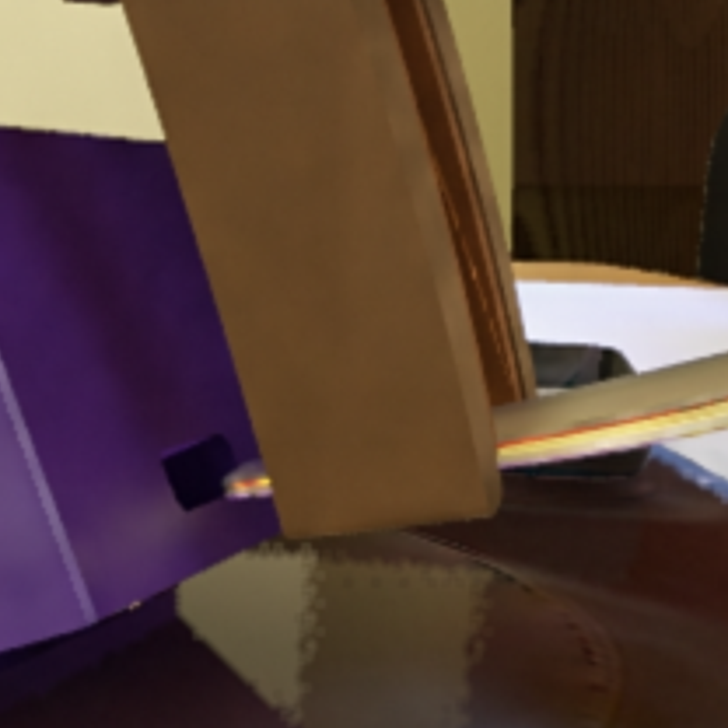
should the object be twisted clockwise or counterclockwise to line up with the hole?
clockwise

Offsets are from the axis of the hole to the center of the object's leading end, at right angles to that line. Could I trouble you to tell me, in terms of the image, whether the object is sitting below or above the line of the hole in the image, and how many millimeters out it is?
Below, 1.6 mm

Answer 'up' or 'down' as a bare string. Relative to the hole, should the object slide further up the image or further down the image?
up

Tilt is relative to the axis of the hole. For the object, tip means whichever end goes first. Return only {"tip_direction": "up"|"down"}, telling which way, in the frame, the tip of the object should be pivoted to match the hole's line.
{"tip_direction": "down"}

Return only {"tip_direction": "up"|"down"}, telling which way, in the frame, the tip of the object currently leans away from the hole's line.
{"tip_direction": "up"}

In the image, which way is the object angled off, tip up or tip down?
Tip up
